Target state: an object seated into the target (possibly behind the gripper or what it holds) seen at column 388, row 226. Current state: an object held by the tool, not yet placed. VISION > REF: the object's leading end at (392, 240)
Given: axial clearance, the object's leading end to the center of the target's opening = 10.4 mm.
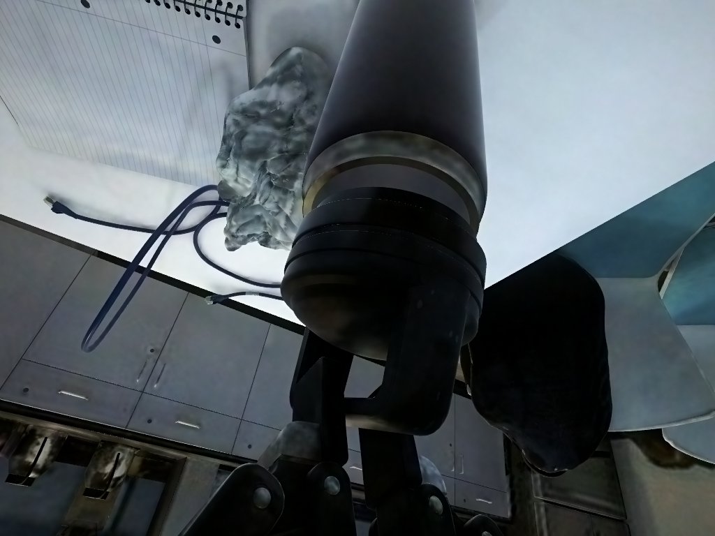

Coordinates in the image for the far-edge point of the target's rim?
(383, 271)
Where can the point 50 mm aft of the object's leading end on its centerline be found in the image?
(366, 354)
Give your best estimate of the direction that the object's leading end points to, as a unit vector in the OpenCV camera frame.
[0.23, -0.87, 0.43]
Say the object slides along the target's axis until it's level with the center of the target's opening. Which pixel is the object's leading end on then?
(394, 222)
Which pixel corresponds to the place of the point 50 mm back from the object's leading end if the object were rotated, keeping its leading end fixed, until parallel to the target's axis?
(379, 350)
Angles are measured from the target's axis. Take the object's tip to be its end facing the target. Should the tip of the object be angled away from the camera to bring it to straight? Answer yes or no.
yes
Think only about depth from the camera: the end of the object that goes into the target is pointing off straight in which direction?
Toward the camera
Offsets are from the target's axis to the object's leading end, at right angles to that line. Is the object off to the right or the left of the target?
It's off to the right.
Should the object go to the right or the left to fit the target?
It should go to the left.
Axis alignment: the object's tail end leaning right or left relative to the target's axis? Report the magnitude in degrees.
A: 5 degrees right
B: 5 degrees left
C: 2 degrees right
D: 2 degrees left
B
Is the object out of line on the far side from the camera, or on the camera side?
On the camera side, 3 mm.
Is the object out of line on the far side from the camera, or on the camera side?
On the camera side, 3 mm.
